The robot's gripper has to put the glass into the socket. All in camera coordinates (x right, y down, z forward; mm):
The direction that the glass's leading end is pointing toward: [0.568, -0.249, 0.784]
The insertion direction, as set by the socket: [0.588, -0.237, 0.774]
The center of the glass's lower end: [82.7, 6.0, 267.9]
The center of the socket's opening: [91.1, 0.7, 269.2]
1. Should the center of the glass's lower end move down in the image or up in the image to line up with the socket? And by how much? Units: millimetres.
4.7 mm up
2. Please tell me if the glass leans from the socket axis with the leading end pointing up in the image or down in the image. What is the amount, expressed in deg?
1 degree up
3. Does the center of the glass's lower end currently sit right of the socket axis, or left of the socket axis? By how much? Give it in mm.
5.1 mm left
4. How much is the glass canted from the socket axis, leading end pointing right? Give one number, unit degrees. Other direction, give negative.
-1
